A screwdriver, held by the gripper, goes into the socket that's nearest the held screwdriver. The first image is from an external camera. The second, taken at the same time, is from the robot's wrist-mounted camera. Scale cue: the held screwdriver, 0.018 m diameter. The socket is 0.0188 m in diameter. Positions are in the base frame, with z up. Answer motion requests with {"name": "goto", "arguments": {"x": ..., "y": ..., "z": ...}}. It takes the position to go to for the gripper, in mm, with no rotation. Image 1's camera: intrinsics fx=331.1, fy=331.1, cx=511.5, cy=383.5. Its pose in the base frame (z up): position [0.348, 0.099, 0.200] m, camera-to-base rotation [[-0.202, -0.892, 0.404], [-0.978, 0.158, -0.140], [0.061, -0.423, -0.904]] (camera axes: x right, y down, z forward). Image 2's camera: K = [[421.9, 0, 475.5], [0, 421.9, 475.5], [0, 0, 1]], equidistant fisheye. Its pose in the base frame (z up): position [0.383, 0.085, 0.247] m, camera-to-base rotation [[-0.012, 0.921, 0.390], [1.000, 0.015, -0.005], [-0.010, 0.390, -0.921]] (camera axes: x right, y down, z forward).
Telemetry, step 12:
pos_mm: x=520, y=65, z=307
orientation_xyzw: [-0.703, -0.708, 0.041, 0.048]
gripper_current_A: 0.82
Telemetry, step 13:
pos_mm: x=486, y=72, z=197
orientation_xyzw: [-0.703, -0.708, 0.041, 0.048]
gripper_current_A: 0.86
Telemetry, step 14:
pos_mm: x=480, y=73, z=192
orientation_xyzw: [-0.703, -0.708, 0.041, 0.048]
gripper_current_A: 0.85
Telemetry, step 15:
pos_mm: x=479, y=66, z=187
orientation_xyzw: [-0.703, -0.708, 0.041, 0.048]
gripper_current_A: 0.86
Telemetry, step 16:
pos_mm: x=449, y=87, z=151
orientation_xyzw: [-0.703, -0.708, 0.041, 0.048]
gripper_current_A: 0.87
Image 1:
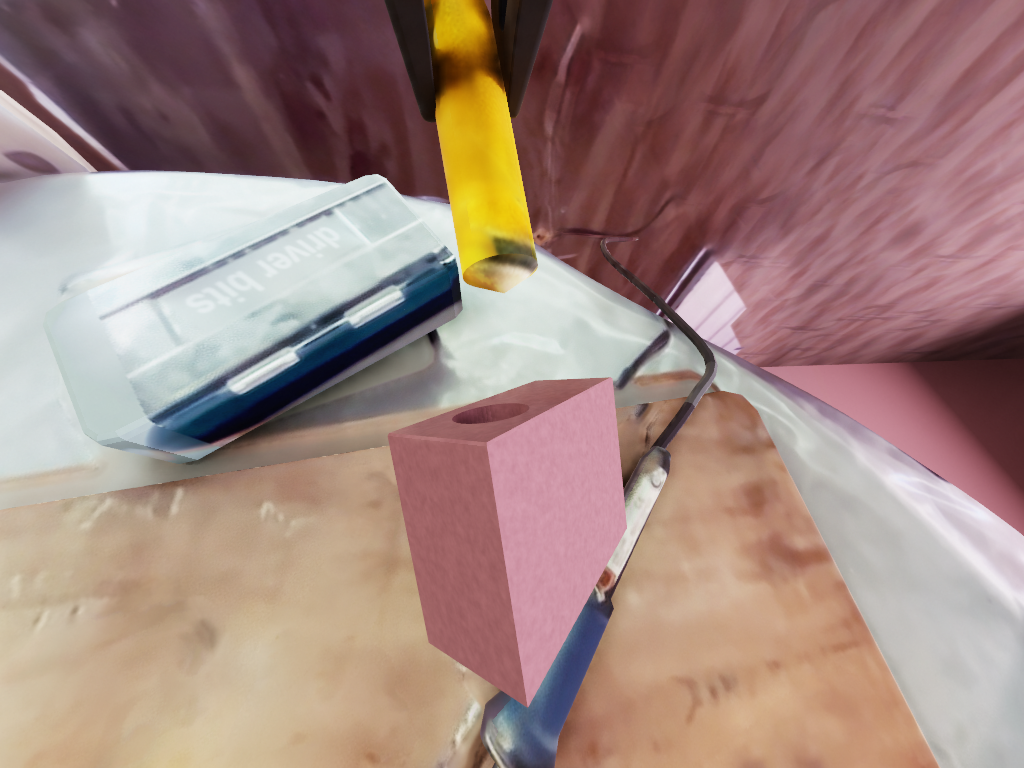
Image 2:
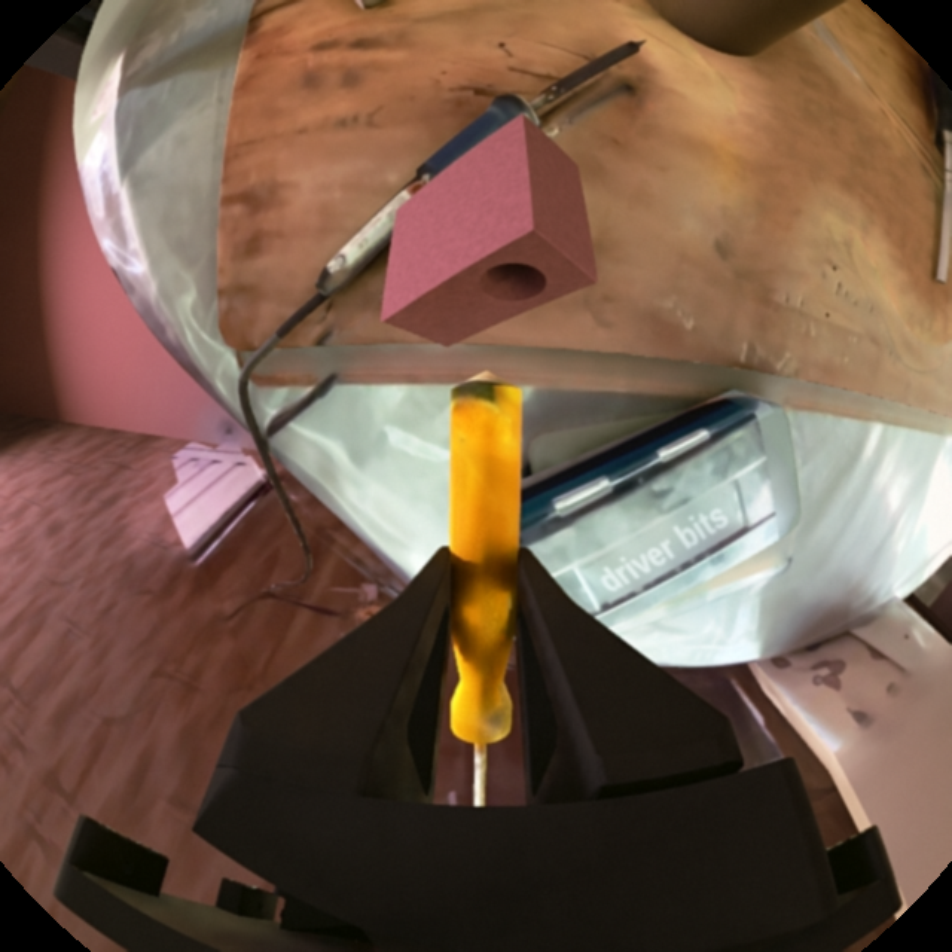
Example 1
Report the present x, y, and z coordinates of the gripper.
x=449, y=87, z=151

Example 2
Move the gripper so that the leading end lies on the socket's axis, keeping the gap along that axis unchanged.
{"name": "goto", "arguments": {"x": 449, "y": 94, "z": 151}}

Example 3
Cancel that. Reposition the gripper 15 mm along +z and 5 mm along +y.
{"name": "goto", "arguments": {"x": 449, "y": 92, "z": 166}}
